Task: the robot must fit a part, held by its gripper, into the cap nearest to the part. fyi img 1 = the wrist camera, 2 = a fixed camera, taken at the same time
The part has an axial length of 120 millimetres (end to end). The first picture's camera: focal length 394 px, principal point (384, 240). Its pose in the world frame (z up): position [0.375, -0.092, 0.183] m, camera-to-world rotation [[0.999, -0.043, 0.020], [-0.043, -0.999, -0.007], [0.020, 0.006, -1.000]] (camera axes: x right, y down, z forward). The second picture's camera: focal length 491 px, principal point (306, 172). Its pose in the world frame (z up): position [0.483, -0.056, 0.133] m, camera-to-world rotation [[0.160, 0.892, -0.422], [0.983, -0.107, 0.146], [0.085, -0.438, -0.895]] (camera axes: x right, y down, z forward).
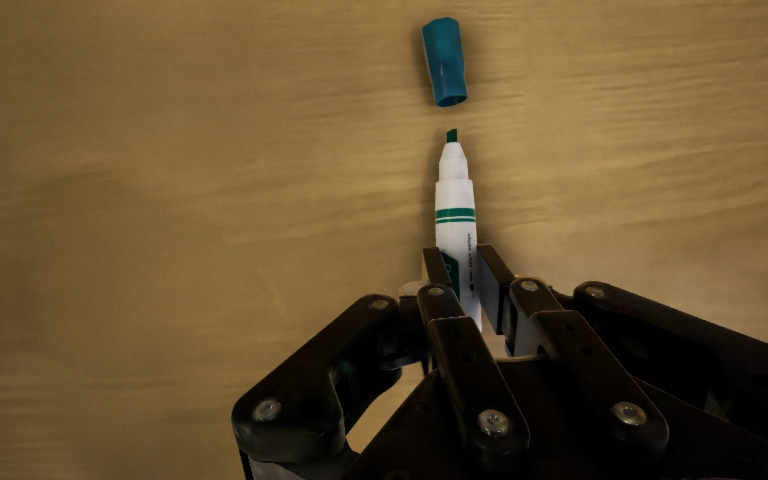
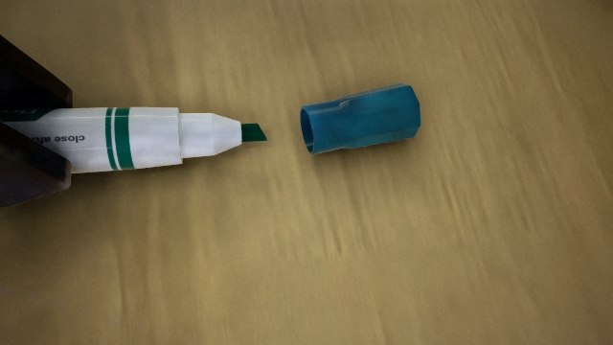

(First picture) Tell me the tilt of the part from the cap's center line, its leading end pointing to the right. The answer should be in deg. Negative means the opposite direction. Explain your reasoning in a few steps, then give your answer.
Leading end at (452, 128)
50 mm back along its center line: (457, 240)
If it were straight, that would be at (471, 239)
The difference has a component of 14.4 px to the left
At about 2.32 px/mm, that's 14.4 / 2.32 = 6.2 mm
Its tail end leans asin(6.2 / 50) = 7° that way, so its leading end points to the right
=> 7
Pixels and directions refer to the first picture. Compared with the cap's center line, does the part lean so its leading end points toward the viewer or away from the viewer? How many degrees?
5° away
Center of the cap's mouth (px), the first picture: (451, 101)
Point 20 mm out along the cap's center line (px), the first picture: (459, 145)
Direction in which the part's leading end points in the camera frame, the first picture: [-0.03, -1.00, 0.06]
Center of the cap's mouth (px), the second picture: (306, 130)
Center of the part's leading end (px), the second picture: (266, 134)
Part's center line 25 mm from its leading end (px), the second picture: (178, 138)
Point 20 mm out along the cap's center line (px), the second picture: (240, 144)
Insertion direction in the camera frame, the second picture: [0.95, -0.21, 0.21]
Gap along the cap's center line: 11.7 mm
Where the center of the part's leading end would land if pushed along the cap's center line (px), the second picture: (305, 126)
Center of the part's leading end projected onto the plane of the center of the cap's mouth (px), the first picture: (448, 102)
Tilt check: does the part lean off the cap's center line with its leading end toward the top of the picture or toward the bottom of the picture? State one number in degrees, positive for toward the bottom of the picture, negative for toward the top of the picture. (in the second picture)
9
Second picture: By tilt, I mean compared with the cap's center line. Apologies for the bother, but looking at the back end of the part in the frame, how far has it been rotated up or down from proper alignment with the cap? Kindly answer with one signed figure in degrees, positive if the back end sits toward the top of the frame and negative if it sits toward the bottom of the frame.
+9°
